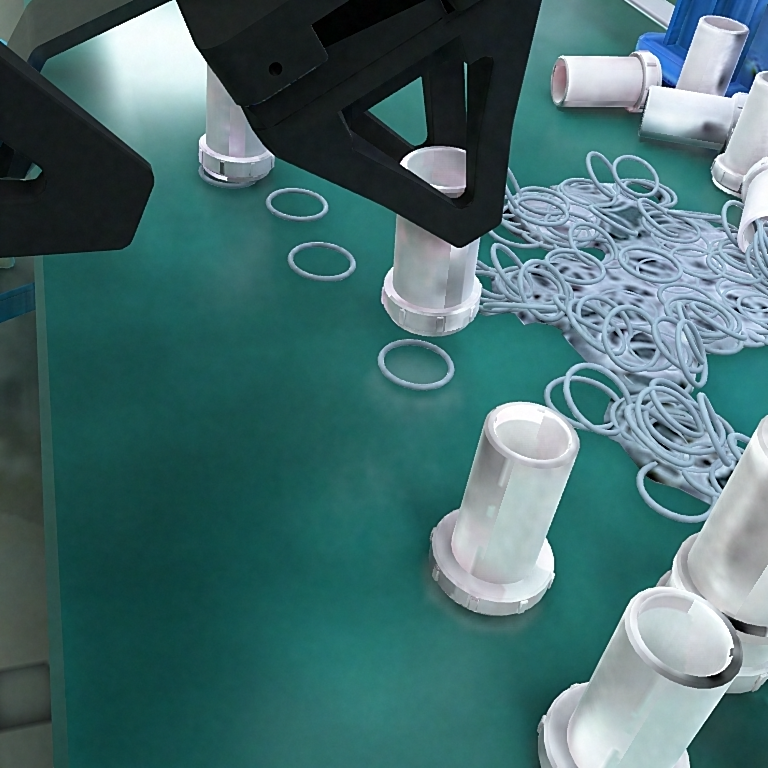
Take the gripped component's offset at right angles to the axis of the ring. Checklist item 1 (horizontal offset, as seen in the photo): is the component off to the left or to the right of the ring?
Right
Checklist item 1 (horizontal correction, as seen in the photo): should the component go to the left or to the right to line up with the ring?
Left
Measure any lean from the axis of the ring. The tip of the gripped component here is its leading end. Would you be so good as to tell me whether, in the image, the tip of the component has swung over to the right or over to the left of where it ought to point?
It has swung 5° over to the right.
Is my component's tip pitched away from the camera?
Yes.
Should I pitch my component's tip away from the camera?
No.
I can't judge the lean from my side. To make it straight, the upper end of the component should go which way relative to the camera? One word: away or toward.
away
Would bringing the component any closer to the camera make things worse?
No
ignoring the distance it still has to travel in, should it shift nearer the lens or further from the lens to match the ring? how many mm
nearer the lens, 11.6 mm
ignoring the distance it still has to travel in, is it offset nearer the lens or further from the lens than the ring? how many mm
further from the lens, 11.6 mm
